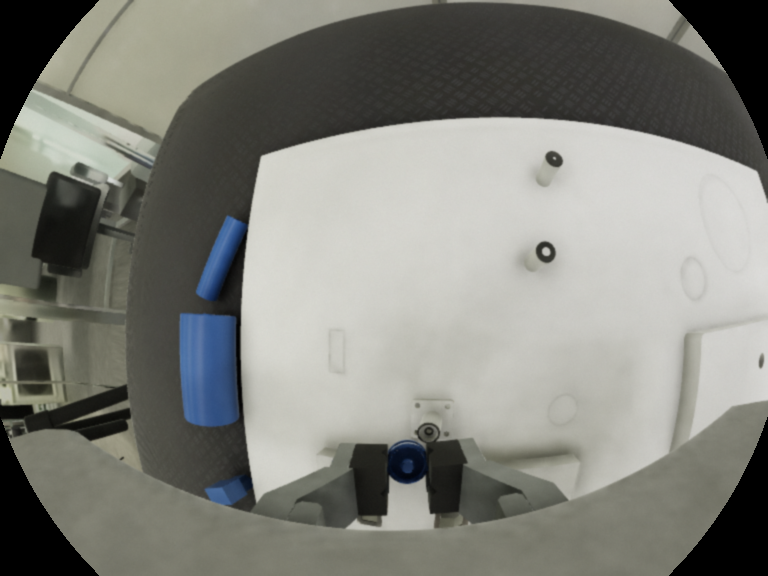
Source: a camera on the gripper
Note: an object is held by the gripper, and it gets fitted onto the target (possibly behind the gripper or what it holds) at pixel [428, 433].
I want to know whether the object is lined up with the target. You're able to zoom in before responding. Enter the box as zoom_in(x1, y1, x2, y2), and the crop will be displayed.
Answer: zoom_in(340, 410, 490, 560)
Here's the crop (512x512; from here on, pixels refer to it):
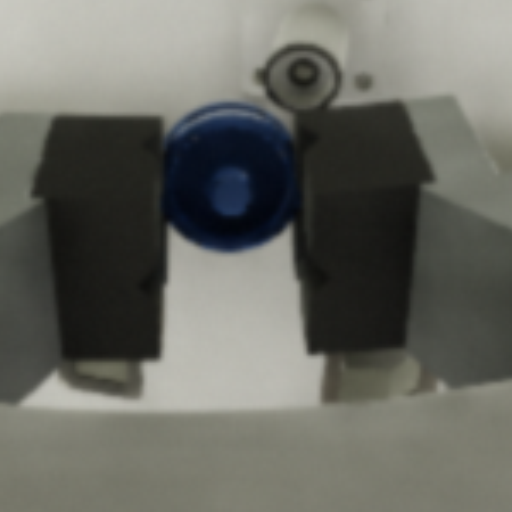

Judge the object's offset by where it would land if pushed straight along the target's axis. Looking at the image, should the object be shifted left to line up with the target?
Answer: No

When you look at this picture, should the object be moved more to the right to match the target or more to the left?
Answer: right

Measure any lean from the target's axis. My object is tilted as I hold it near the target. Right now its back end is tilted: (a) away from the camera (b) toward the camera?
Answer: b

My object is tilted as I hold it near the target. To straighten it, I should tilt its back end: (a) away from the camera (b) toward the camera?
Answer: a

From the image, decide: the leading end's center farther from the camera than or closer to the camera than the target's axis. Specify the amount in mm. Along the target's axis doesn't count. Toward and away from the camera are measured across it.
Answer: 10.3 mm farther

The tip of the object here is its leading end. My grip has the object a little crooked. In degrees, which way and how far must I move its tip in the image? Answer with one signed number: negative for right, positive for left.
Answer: -4°

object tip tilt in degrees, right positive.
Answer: -4

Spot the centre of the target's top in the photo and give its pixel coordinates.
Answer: (301, 80)

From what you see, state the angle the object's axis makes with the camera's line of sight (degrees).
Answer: 7

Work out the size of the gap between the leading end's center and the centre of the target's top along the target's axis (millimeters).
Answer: 4.6

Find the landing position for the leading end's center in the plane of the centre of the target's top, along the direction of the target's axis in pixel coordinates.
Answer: (235, 147)

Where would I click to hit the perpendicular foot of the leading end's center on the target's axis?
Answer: (296, 96)
